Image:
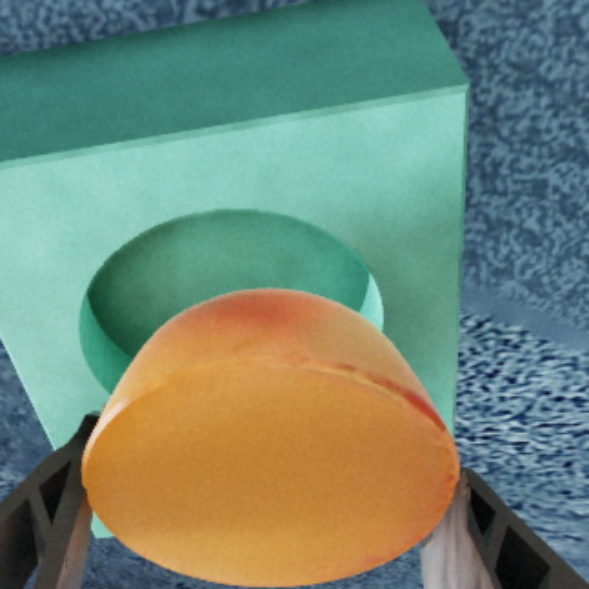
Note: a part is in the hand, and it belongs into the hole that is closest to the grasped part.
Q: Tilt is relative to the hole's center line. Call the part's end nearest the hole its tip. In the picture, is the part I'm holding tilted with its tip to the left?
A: No

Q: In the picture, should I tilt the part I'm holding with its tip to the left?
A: Yes

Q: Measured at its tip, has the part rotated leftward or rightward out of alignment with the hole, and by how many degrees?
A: Rightward, 4°

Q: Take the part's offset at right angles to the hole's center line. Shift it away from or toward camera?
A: Toward

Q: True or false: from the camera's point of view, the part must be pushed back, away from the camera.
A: False

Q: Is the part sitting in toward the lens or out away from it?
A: out

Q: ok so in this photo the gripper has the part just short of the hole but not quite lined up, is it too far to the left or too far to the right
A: too far to the right

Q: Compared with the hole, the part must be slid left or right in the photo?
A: Left

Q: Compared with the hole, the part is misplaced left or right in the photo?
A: Right
